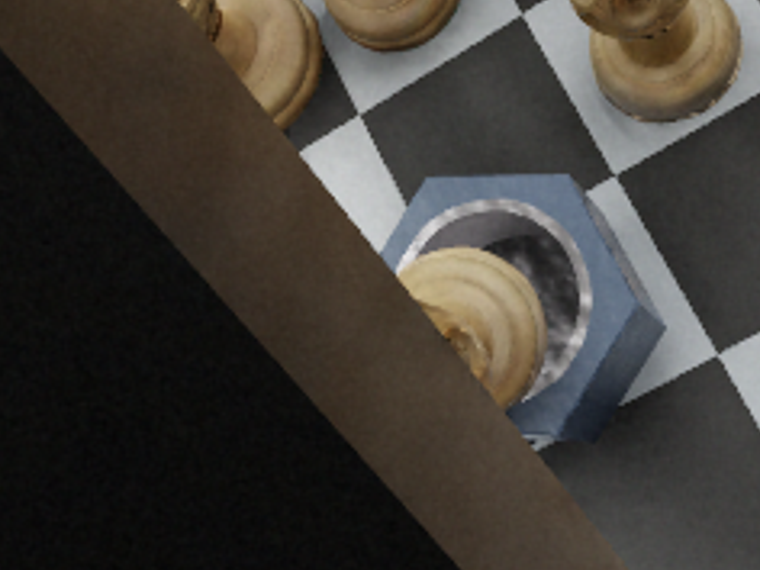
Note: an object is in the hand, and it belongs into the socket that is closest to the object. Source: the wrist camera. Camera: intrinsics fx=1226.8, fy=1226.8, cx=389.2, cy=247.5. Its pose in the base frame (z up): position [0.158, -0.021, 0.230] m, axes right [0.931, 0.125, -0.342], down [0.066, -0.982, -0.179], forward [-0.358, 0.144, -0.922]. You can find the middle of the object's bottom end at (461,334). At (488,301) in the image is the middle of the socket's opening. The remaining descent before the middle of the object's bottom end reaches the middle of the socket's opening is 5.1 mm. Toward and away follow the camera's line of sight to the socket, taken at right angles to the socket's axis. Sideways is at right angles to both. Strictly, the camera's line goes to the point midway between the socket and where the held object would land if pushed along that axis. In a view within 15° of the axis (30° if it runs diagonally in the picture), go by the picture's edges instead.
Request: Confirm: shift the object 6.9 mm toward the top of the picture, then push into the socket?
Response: No. Tilt the object's tail end 10.3° toward the top of the picture and 12.2° away from the viewer, pivoting on its leading end. Then make that move, and push it straight in.
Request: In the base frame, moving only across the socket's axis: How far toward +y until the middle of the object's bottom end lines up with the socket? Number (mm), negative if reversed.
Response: 6.4
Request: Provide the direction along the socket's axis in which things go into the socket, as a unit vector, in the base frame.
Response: [0.00, 0.00, -1.00]
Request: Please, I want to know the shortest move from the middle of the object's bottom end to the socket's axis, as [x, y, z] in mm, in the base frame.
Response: [2.5, 6.4, 0.0]
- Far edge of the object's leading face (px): (381,301)
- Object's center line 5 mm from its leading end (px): (456,338)
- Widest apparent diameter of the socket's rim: 184 px
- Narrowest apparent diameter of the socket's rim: 175 px
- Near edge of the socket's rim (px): (572,338)
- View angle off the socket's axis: 17.5°
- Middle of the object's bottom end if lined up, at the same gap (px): (480,296)
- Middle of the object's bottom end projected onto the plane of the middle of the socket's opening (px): (470,337)
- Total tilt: 15.9°
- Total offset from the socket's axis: 6.9 mm
